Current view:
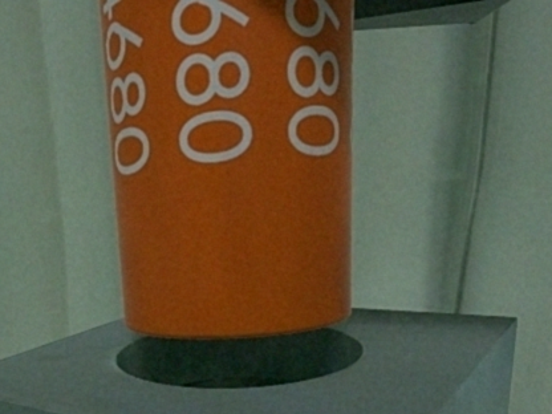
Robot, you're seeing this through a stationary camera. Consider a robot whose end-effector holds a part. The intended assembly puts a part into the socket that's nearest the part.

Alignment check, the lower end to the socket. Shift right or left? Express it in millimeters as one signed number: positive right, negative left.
0

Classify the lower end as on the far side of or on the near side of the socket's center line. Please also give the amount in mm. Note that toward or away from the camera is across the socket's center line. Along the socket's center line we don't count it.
0 mm

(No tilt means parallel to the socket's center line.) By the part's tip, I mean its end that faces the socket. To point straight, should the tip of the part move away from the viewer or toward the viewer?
away

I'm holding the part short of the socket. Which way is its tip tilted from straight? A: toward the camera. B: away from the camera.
A
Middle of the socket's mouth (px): (235, 349)
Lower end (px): (234, 319)
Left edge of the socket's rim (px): (117, 354)
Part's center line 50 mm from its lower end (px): (225, 57)
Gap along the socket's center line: 6 mm
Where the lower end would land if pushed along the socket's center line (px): (235, 348)
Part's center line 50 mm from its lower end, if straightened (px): (224, 54)
